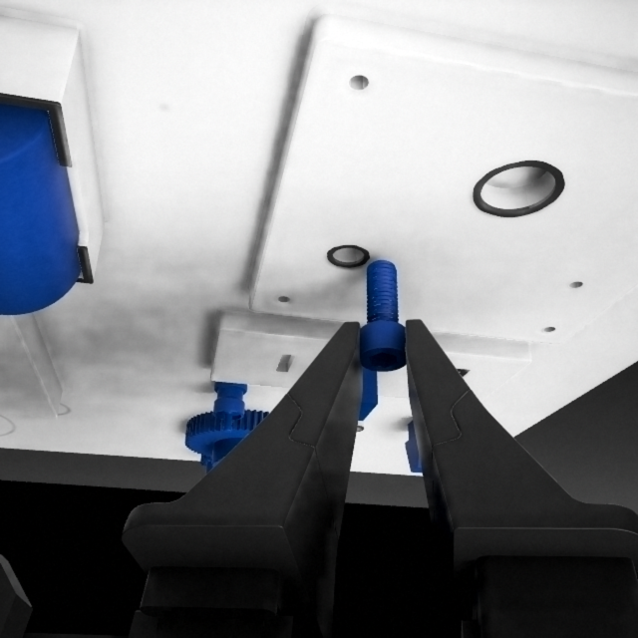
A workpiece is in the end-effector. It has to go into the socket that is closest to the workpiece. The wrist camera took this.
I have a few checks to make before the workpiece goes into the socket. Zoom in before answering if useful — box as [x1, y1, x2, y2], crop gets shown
[300, 230, 460, 390]
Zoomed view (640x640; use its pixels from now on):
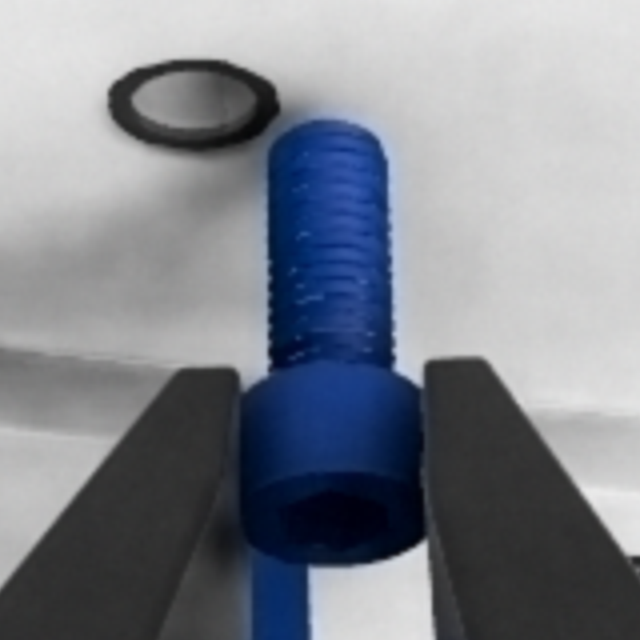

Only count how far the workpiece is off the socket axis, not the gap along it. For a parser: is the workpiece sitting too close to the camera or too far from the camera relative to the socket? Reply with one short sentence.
It is too close to the camera.

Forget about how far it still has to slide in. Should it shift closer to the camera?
No

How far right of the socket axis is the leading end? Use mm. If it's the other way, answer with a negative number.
+9.0

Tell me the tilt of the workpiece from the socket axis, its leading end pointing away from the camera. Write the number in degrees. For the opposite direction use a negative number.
+6

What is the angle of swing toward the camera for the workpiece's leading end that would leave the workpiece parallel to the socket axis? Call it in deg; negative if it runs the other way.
+6

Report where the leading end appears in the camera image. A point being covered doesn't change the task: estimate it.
(327, 156)

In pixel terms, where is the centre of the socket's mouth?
(193, 105)

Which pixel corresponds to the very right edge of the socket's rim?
(258, 103)

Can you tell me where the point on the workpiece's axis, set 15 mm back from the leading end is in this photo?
(331, 342)

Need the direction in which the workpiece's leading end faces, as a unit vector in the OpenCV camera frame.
[0.03, -0.84, 0.54]

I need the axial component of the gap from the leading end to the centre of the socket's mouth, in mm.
4.8

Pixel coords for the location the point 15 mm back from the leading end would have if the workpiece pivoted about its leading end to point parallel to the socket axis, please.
(333, 353)

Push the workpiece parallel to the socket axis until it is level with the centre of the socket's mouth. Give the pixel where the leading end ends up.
(325, 95)
